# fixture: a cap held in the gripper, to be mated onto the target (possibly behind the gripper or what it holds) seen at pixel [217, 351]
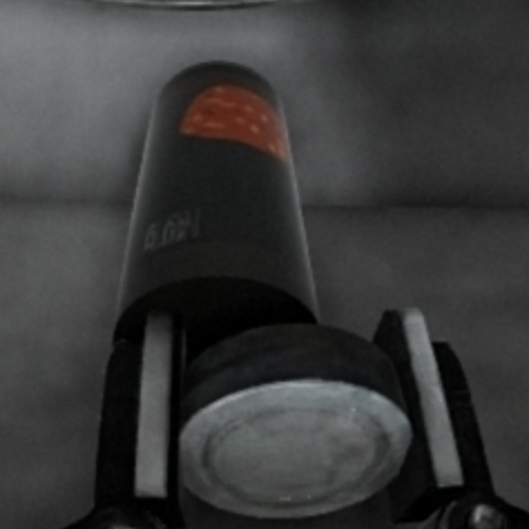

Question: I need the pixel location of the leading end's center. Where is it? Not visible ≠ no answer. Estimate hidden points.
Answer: (288, 403)

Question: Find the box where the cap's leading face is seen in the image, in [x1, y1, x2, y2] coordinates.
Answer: [176, 323, 397, 464]

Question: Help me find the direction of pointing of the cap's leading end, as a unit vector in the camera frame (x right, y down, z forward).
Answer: [-0.09, -0.53, 0.84]

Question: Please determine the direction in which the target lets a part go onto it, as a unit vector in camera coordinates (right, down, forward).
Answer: [-0.10, -0.60, 0.79]

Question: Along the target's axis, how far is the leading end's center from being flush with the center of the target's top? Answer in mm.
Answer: 11 mm

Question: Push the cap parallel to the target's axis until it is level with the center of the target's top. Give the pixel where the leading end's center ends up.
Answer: (282, 355)

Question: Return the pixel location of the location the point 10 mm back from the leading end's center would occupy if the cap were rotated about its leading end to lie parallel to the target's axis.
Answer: (293, 450)

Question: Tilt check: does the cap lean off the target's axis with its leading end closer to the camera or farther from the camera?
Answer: farther

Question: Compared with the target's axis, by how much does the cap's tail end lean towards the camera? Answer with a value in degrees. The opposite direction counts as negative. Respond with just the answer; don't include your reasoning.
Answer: 5

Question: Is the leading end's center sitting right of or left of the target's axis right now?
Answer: right

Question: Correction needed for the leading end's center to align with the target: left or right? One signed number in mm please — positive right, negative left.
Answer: -12

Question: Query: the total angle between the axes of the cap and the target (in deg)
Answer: 5°
